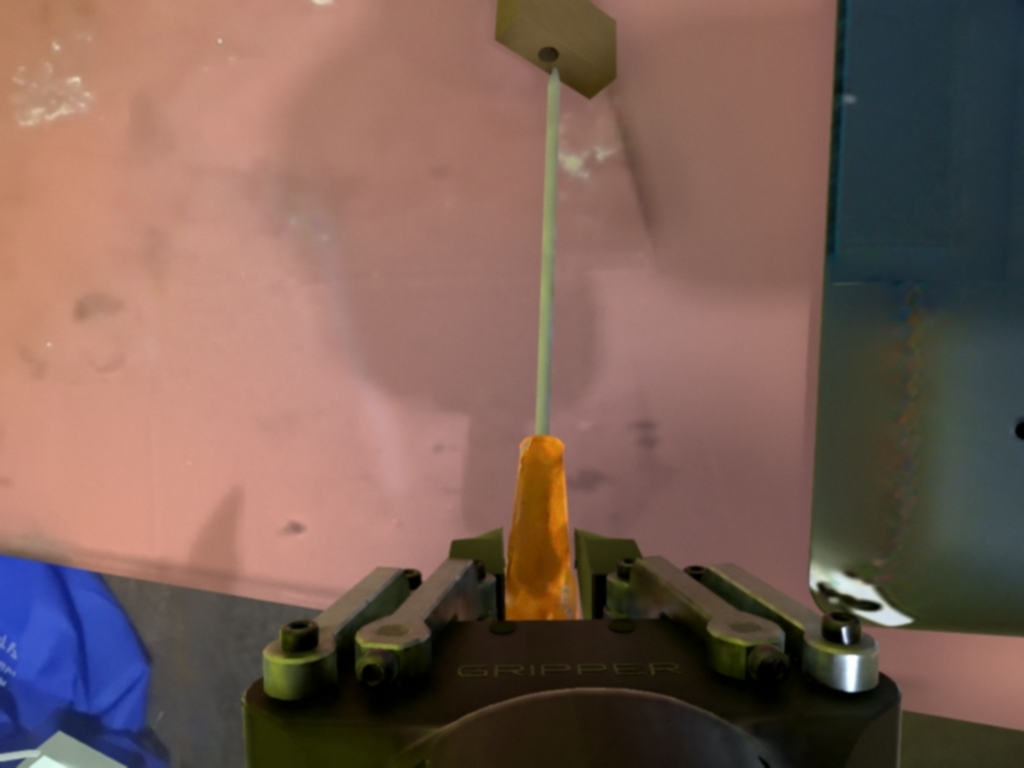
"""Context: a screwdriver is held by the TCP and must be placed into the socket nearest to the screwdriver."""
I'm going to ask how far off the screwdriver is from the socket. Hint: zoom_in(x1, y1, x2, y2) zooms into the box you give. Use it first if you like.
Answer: zoom_in(500, 20, 620, 140)
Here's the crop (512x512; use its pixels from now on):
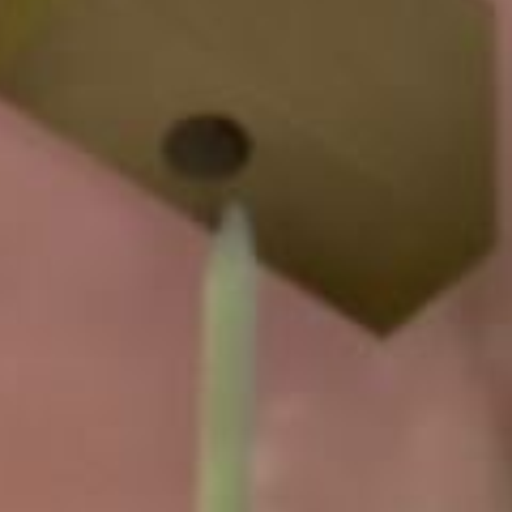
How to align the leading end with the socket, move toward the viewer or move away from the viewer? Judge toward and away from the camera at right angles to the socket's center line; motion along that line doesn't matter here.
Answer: Toward
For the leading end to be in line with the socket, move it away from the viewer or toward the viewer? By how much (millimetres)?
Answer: Toward, 1.6 mm
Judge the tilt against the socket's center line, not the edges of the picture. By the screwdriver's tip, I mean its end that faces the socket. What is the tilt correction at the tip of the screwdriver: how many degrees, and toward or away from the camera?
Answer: 2° away from the camera
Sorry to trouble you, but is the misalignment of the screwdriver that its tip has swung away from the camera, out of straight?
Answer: No
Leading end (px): (234, 210)
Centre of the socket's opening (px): (207, 148)
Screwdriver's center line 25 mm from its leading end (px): (225, 453)
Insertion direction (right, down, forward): [0.05, -0.91, 0.40]
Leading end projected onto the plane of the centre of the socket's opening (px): (236, 163)
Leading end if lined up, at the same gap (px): (205, 194)
